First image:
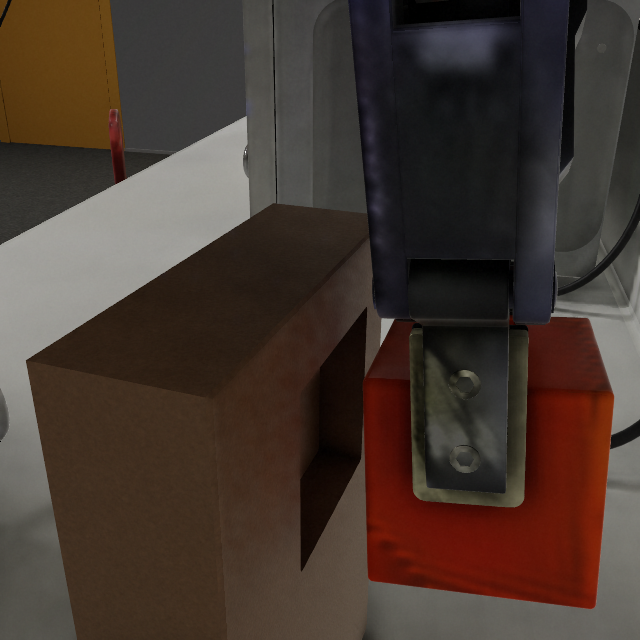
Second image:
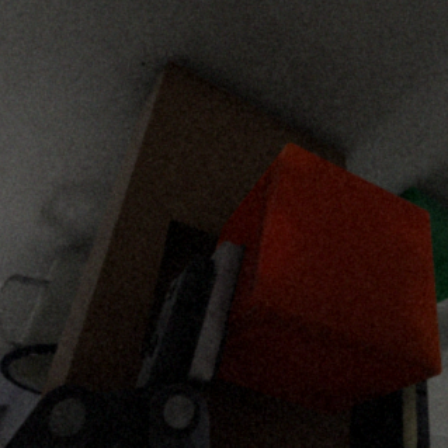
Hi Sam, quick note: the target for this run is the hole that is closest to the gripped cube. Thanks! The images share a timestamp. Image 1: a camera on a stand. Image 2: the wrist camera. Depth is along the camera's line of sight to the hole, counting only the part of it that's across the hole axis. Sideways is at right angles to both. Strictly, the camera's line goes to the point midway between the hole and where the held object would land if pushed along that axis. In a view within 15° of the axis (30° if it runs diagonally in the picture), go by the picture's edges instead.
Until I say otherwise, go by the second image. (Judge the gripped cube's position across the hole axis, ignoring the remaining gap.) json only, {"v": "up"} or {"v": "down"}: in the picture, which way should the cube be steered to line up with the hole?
{"v": "up"}
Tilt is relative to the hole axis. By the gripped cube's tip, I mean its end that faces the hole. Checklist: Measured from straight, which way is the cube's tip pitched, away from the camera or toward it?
The tip is pitched 7° away from the camera.
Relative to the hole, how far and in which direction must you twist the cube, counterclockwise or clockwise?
Twist it 6° counterclockwise.
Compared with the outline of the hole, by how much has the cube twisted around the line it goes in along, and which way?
Clockwise, 6°.
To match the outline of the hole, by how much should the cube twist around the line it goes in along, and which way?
Anticlockwise, 6°.
